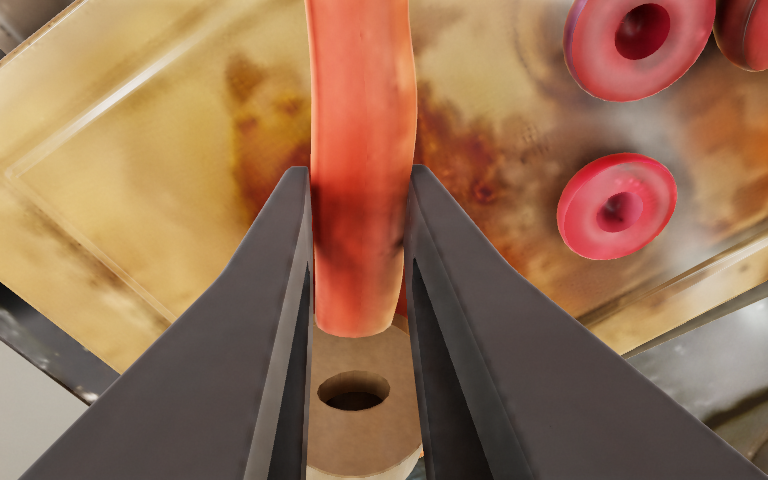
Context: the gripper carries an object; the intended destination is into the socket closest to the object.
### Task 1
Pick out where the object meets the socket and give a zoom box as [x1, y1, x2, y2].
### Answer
[130, 70, 540, 480]
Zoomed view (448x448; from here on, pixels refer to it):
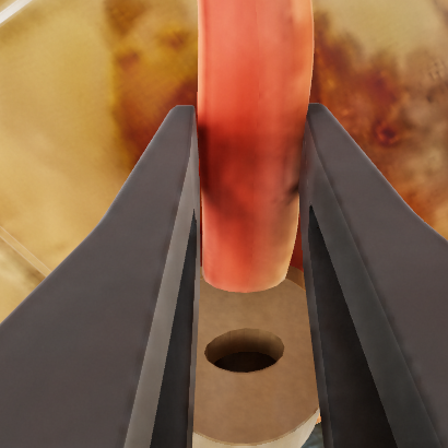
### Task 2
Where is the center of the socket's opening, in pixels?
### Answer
(244, 349)
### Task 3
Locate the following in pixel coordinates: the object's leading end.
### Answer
(247, 276)
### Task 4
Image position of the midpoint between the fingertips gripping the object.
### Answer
(248, 135)
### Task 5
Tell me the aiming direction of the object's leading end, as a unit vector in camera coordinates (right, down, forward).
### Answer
[-0.05, 0.60, 0.79]
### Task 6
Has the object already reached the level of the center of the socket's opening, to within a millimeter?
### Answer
no
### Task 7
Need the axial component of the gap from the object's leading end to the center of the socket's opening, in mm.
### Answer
25.9 mm
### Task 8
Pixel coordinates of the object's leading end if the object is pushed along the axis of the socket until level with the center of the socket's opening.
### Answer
(245, 327)
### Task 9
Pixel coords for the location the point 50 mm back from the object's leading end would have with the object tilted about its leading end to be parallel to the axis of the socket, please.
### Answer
(254, 109)
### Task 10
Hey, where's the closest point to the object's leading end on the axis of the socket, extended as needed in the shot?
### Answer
(246, 302)
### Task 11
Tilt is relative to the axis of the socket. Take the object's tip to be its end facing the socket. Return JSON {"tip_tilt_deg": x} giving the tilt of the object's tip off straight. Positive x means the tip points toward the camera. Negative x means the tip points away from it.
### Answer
{"tip_tilt_deg": 4}
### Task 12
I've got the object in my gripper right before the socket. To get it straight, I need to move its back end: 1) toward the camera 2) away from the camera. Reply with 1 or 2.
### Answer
1
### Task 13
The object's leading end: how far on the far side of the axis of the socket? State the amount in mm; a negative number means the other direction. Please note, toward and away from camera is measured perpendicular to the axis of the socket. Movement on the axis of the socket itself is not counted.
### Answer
5.1
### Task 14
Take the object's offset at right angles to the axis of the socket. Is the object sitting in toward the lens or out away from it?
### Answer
out
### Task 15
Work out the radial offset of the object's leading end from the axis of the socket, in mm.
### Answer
5.1 mm
